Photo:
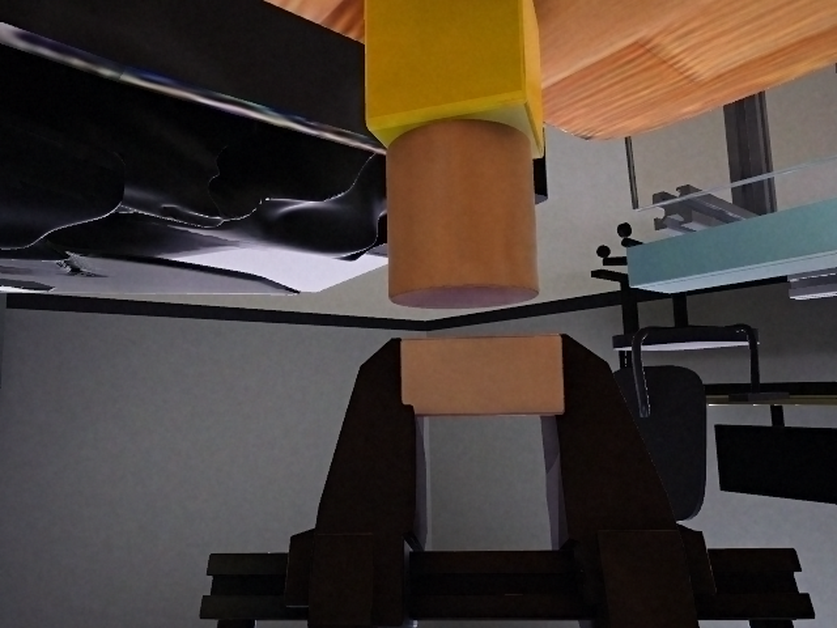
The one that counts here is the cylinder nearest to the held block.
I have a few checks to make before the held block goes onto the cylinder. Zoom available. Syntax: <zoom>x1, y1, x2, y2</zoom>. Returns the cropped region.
<zoom>290, 200, 570, 480</zoom>
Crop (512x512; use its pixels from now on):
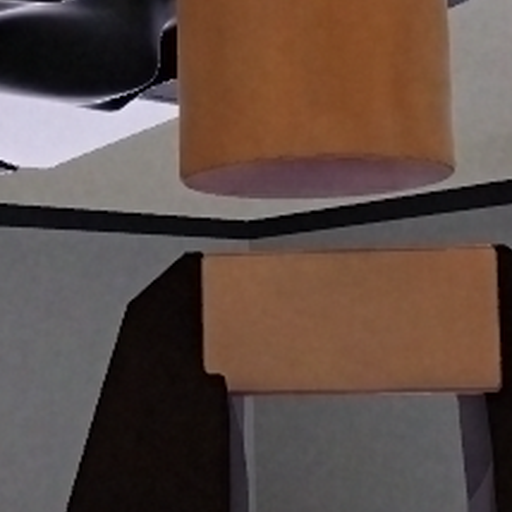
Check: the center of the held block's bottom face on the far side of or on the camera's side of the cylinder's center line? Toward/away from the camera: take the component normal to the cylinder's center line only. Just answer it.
Far side
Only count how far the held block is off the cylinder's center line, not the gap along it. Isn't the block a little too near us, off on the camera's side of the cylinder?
No
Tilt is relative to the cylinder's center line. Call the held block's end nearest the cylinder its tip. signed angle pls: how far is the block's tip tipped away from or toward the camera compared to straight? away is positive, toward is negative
+3°
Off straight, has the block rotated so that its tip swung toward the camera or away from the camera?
Away from the camera
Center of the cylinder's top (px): [316, 181]
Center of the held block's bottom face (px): [346, 264]
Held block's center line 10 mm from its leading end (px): [349, 351]
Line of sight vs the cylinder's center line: 81 degrees
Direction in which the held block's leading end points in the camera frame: [-0.01, -0.99, 0.17]
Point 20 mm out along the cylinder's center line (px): [323, 372]
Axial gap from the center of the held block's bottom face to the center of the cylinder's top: 0.0081 m
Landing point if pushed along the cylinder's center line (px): [344, 194]
